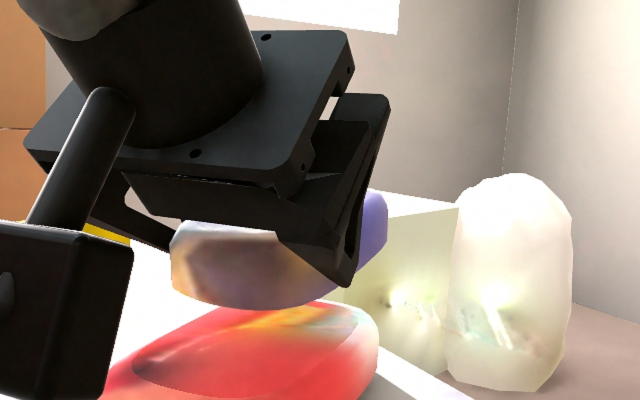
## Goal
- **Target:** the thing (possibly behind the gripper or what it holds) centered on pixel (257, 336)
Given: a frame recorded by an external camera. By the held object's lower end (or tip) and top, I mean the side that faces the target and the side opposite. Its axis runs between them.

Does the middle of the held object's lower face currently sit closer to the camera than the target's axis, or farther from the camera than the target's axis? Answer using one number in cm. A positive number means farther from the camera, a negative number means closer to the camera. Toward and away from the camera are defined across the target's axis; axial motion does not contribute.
2.6
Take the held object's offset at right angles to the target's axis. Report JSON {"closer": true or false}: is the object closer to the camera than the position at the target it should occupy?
{"closer": false}
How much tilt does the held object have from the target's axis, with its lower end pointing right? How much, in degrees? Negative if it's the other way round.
3
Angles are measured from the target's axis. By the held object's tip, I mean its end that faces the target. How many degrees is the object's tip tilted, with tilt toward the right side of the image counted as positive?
3°
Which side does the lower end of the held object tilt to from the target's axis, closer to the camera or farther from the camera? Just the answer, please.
farther
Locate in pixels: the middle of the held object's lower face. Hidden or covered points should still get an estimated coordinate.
[290, 263]
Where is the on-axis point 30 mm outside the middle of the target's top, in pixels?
[260, 270]
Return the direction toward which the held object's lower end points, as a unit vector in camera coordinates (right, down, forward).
[-0.01, 0.97, 0.23]
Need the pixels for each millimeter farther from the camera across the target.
0.8
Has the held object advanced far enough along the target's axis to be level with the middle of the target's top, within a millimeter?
no
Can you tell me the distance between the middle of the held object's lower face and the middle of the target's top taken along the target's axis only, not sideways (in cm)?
2.7 cm
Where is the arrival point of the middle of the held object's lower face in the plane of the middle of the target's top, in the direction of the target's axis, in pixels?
[287, 318]
